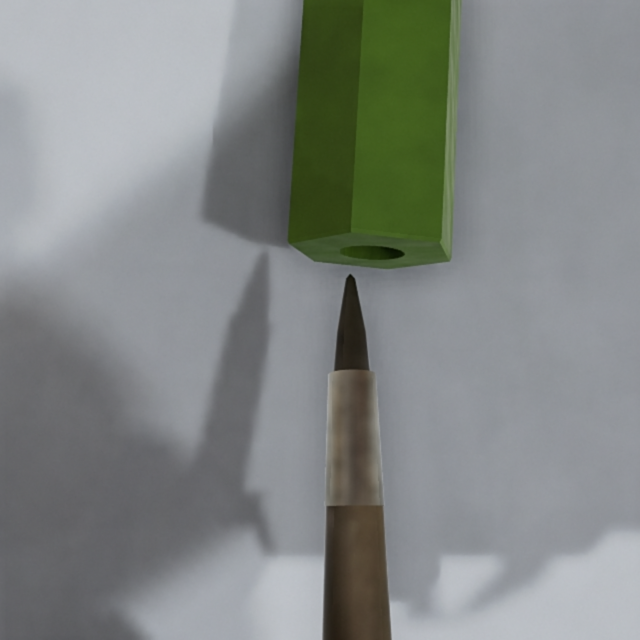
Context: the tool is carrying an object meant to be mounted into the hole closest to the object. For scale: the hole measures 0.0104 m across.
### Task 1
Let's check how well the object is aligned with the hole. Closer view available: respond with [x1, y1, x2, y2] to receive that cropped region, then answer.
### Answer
[220, 200, 490, 470]
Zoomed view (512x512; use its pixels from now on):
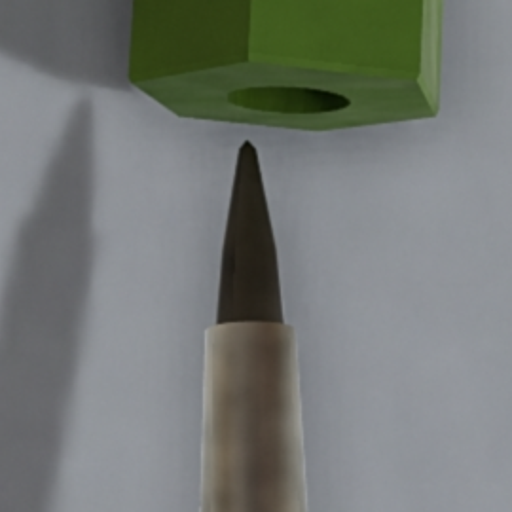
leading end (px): [246, 138]
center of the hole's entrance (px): [287, 100]
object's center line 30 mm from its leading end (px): [253, 492]
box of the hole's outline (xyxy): [225, 86, 350, 113]
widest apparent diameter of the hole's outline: 125 px
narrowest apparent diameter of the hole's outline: 26 px
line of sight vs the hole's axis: 78°
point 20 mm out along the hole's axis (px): [275, 339]
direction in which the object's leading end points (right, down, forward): [-0.01, -0.96, 0.27]
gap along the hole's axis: 2.8 mm
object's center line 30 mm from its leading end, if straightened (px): [227, 491]
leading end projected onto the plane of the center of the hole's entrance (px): [248, 107]

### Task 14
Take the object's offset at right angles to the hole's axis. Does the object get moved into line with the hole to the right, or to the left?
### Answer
right

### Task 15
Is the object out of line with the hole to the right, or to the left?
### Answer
left

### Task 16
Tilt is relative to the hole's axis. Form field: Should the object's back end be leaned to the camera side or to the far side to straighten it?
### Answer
The back end should be leaned 9° to the far side.

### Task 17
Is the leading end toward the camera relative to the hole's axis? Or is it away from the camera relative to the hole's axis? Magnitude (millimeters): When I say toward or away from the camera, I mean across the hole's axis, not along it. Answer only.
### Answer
away, 3.5 mm

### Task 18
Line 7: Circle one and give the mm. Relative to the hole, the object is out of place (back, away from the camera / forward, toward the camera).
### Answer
Back, away from the camera, 3.5 mm
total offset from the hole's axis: 4.8 mm
